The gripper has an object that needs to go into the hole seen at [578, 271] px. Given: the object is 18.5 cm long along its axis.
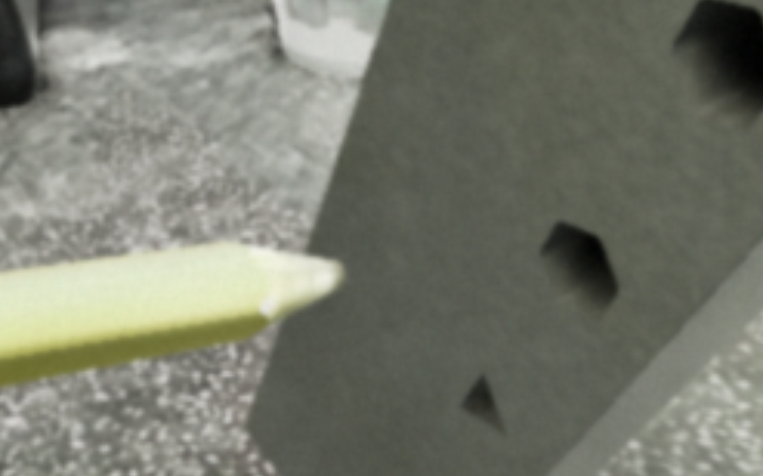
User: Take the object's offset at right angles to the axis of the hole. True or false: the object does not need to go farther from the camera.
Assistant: True

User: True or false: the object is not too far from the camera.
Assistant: False

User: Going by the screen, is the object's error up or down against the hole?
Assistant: The error is up on the screen.

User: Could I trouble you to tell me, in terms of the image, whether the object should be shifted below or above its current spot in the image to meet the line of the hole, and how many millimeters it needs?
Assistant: Below, 10.1 mm

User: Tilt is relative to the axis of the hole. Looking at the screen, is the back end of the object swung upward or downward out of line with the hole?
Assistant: upward

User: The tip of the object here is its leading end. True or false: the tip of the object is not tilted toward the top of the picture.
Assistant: True

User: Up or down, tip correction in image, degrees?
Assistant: Up 13°

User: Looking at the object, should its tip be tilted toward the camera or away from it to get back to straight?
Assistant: toward

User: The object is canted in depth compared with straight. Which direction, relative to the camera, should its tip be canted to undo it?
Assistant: Toward the camera

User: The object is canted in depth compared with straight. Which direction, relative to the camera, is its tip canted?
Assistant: Away from the camera
